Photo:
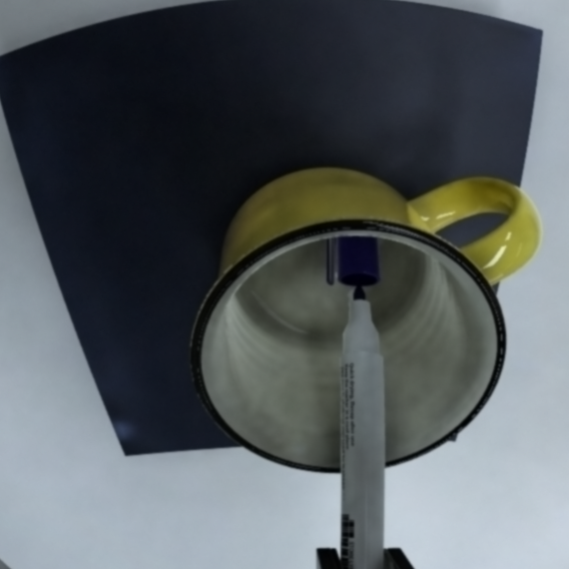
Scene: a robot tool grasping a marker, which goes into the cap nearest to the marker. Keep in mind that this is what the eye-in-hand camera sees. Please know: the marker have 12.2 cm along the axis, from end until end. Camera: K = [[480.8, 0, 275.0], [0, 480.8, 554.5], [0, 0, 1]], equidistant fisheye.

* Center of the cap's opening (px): (359,280)
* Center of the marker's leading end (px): (358,285)
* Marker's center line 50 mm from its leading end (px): (362,418)
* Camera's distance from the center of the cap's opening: 18.4 cm
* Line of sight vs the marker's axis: 63°
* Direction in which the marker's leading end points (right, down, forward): [0.01, -1.00, -0.10]
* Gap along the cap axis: 3 mm
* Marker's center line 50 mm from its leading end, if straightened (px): (361,419)
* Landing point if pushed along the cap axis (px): (358,278)

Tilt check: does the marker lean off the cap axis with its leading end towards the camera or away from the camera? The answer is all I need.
Away

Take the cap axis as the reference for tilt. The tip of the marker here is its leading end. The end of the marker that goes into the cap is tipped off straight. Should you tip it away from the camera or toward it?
toward
